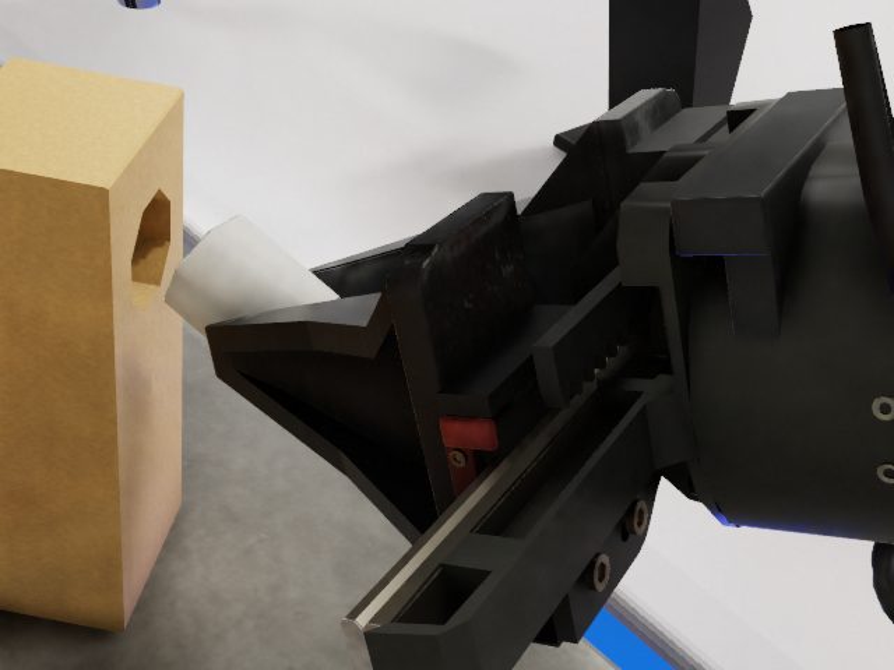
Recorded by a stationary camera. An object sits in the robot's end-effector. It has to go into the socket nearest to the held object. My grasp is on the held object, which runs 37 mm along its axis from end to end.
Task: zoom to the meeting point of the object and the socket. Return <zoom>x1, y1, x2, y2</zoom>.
<zoom>60, 140, 300, 380</zoom>
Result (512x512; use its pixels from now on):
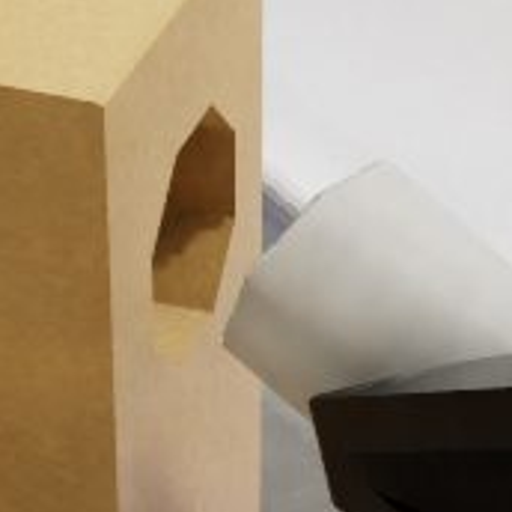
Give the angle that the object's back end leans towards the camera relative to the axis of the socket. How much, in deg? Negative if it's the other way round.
9
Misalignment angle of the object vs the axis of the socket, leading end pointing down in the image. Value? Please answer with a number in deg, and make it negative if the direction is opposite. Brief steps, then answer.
Leading end at [313, 259]
10 mm back along its center line: [393, 328]
If it were straight, that would be at [419, 279]
The difference has a component of 52.7 px down in the image
At about 10.95 px/mm, that's 52.7 / 10.95 = 4.8 mm
Its back end leans asin(4.8 / 10) = 29° that way, so its leading end points up in the image
Answer: -29
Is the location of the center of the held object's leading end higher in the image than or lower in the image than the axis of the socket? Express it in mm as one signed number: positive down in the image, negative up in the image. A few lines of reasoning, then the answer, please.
Leading end at [313, 259], socket at [195, 237]
Gap along the axis ≈ 11.1 mm
Pushed straight in, it lands at [194, 237]
Its miss has a component of 0.5 px down in the image
Scale that way ≈ 10.89 px/mm
Offset = 0.5 / 10.89 = 0.0 mm
Answer: 0.0
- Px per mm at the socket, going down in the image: 10.9
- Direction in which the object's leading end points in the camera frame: [-0.76, -0.63, 0.15]
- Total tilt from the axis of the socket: 30°
